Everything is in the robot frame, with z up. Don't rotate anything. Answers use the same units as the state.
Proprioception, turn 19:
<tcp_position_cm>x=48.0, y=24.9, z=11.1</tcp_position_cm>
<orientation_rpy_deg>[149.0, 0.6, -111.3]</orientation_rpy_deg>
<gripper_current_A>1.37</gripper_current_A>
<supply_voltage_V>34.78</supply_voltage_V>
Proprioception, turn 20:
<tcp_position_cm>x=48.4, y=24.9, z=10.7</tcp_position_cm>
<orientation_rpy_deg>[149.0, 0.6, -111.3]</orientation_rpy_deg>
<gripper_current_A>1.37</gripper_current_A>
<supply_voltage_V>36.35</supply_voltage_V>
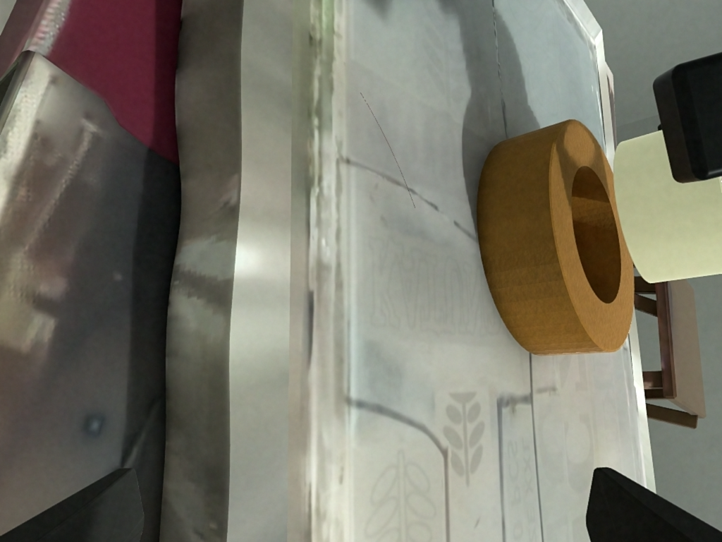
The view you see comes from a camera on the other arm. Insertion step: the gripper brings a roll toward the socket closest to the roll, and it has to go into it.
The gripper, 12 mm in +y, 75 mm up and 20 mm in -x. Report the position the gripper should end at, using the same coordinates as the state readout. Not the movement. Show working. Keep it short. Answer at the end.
Now at x=48.4, y=24.9, z=10.7
Move by x=-2.0, y=1.2, z=7.5
x: 48.4 - 2.0 = 46.4
y: 24.9 + 1.2 = 26.1
z: 10.7 + 7.5 = 18.2
So: x=46.4, y=26.1, z=18.2

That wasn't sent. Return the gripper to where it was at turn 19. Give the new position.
x=48.0, y=24.9, z=11.1
